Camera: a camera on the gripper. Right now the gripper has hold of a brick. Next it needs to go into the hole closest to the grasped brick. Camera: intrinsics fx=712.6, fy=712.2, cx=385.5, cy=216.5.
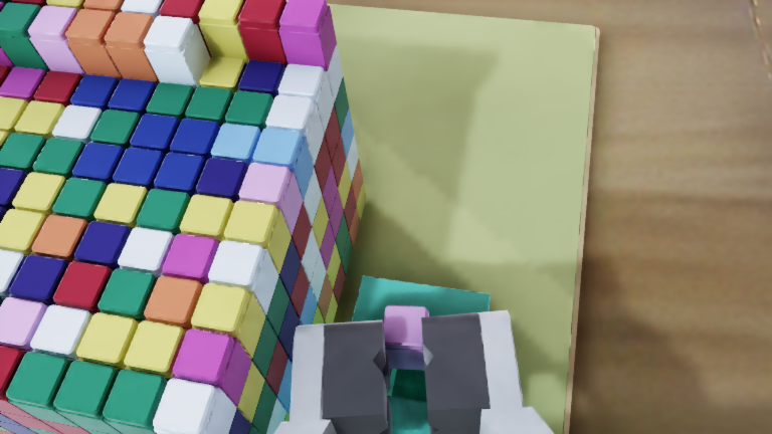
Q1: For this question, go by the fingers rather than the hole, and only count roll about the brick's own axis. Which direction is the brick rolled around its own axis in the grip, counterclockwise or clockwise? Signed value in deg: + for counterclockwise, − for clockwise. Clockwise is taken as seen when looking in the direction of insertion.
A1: -7

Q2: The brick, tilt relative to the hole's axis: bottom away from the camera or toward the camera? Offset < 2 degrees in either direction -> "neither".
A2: neither

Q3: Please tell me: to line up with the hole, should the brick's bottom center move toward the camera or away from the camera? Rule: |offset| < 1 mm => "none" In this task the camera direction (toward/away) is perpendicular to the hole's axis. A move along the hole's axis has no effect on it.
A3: Toward

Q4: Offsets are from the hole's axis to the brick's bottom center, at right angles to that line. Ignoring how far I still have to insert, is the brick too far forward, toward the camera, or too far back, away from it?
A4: It's too far back.

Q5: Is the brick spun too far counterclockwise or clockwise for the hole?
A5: Counterclockwise

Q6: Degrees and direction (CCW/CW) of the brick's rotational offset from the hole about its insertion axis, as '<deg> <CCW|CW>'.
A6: 7 CCW
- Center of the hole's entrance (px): (412, 378)
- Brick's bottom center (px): (408, 349)
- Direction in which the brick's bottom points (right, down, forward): [0.08, 0.54, 0.84]
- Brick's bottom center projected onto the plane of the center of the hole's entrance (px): (410, 363)
